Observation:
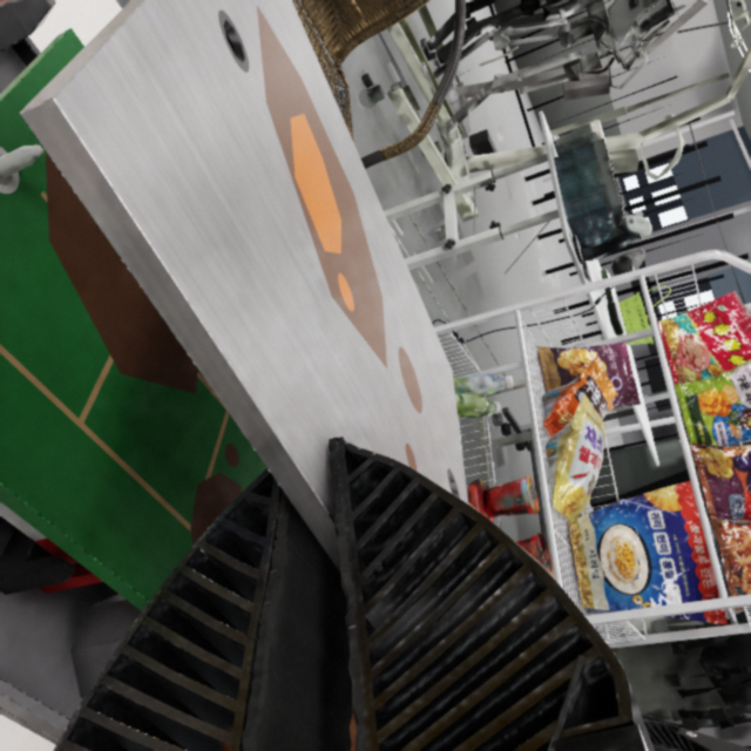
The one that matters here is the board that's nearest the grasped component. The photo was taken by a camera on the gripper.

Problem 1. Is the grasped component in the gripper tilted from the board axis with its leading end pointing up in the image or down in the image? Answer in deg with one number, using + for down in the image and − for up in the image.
1

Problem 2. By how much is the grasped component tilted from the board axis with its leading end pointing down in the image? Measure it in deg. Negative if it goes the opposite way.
1

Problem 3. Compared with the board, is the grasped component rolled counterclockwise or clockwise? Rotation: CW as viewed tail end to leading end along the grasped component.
clockwise

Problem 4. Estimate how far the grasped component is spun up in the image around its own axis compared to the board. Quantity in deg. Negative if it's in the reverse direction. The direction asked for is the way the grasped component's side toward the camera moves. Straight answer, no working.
3

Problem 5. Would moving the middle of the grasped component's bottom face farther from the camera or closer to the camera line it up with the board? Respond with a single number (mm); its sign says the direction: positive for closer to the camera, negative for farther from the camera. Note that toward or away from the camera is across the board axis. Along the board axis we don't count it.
0

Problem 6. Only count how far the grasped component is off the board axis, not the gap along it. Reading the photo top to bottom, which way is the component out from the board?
Toward the top

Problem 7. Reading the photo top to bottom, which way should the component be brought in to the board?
Toward the bottom

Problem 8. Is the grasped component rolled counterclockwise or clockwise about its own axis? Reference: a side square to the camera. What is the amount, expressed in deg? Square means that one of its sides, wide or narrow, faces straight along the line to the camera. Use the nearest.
32° counterclockwise

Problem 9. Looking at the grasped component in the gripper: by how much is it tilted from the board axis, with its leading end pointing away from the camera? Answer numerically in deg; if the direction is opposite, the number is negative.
-8
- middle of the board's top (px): (180, 375)
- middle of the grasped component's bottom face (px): (350, 317)
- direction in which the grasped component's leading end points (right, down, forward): [-0.93, 0.29, 0.24]
